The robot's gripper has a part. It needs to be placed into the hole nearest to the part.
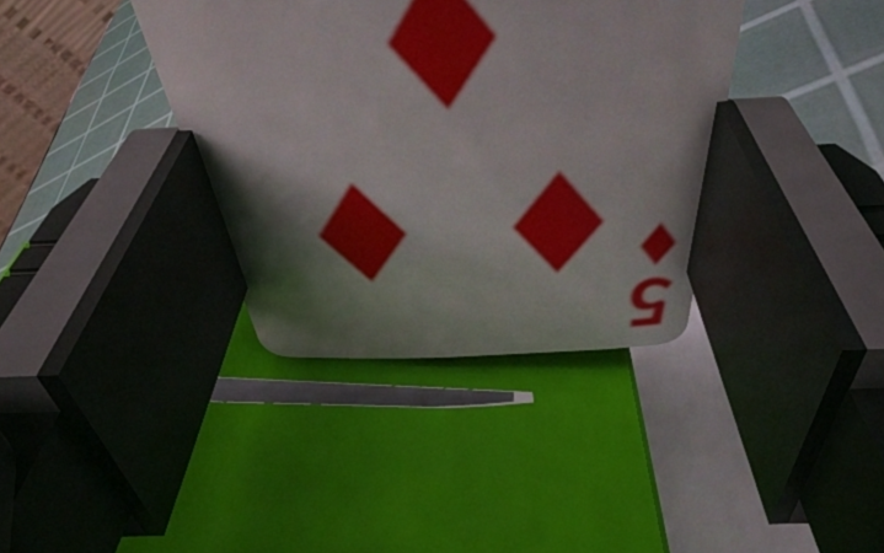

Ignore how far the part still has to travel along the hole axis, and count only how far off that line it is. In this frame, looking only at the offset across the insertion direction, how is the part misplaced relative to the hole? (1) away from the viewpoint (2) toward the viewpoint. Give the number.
1
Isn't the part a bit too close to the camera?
No
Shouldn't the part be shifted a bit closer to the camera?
Yes
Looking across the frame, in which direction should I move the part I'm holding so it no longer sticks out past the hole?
To the left.
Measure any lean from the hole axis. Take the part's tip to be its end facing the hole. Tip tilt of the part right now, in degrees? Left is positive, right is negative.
-7.8°
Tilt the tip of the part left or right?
Left
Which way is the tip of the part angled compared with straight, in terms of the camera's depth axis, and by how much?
Toward the camera, 1.6°
